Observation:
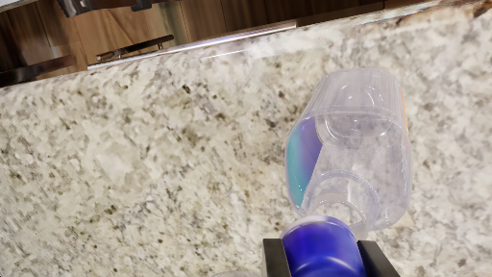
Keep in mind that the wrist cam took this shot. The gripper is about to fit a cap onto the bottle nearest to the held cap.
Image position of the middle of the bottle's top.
(336, 226)

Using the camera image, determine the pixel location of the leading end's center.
(315, 246)

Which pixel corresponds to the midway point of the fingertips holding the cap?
(316, 263)

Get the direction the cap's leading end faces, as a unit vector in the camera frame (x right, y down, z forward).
[0.00, -0.45, 0.89]

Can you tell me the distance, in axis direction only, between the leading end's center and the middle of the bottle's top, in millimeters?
10.0 mm

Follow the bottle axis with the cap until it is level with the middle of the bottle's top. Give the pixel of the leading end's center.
(319, 232)

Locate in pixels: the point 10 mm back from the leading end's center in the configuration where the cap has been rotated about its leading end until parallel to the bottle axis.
(312, 261)

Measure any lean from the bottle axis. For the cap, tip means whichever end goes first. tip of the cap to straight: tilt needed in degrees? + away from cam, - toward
+4°

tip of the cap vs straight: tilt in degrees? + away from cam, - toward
-4°

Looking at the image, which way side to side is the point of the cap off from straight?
Left

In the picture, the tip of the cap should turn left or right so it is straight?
right

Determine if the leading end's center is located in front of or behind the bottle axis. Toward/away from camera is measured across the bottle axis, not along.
Behind

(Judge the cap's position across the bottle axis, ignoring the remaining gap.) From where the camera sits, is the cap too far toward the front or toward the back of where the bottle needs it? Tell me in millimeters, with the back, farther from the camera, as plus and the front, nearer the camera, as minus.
+4.9 mm

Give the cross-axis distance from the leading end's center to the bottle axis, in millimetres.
7.8 mm
